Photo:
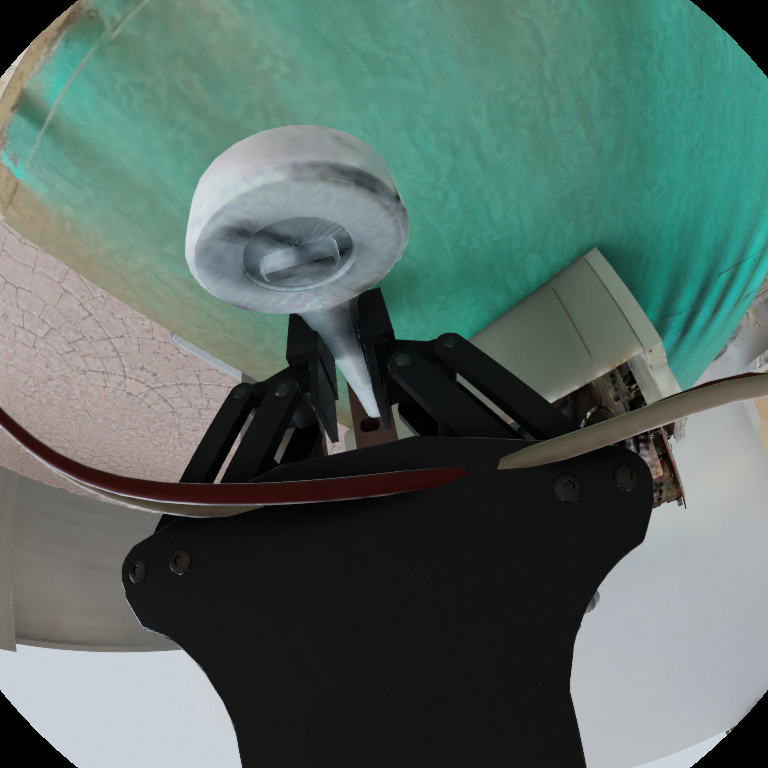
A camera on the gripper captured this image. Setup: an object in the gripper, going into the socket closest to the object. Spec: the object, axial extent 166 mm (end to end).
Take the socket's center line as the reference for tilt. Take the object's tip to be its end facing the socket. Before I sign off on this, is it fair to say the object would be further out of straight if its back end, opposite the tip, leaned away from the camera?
No
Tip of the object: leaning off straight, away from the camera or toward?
Away
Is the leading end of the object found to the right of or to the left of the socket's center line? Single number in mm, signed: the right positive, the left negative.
6.6
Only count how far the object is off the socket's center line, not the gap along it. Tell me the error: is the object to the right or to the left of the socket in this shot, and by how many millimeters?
To the right, 6.6 millimeters
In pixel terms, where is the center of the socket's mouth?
[369, 424]
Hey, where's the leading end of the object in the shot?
[377, 411]
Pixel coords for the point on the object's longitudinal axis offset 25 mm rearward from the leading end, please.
[372, 401]
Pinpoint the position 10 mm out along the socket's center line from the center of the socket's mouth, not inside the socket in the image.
[367, 417]
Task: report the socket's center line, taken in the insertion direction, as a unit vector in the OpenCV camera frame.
[0.11, 0.50, 0.86]
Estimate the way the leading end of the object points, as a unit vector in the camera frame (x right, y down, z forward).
[0.07, 0.27, 0.96]
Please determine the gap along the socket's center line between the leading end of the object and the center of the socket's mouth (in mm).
13.1
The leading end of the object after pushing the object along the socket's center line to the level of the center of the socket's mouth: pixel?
[379, 420]
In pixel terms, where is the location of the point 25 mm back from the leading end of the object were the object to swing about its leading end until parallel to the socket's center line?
[370, 390]
